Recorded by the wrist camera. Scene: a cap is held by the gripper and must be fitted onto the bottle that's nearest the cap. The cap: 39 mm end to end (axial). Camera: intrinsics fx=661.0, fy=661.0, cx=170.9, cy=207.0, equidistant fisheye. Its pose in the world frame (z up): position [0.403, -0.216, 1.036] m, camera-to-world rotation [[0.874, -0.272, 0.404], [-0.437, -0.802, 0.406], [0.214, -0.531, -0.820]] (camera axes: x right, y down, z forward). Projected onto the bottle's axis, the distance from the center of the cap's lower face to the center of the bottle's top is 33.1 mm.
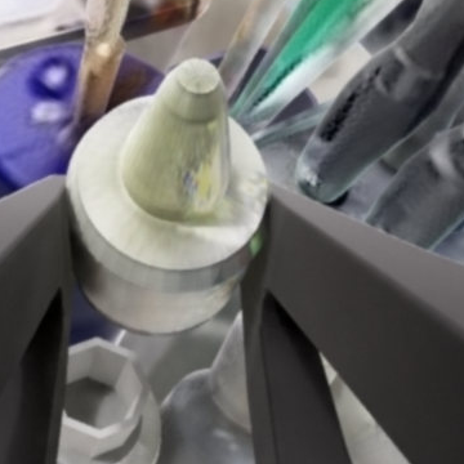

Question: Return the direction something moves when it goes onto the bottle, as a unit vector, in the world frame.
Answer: [0.00, 0.00, -1.00]

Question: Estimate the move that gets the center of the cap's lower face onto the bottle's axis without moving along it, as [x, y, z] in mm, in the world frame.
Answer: [-6.6, -6.0, 0.0]

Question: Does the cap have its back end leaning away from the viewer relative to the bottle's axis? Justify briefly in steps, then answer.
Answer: If it were straight, the cap would be seen about 31° from end-on
It's seen about 23° from end-on
Its back end leans 31 - 23 = 8° toward the viewer, so its leading end points away from the viewer
Final answer: no

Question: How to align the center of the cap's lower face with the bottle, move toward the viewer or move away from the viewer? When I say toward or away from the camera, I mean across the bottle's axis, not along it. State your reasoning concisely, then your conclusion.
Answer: Leading end at (154, 255), bottle at (98, 386)
Gap along the axis ≈ 33.1 mm
Pushed straight on, it lands at (118, 343)
Its miss has a component of 47.8 px away from the viewer
Scale that way ≈ 5.37 px/mm
Offset = 47.8 / 5.37 = 8.9 mm
Final answer: toward

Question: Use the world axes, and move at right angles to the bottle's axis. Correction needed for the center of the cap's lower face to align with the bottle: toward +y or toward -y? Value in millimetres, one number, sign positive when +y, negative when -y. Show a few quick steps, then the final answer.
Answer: Move to the right ≈ -0.4 mm, along [0.71, -0.71, 0.00]
Move away from the viewer ≈ -8.9 mm, along [0.71, 0.71, 0.00]
y: -0.4 × -0.71 + -8.9 × 0.71 = -6.0 mm
Final answer: -6.0
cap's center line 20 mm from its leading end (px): (167, 183)
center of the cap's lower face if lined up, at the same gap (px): (128, 310)
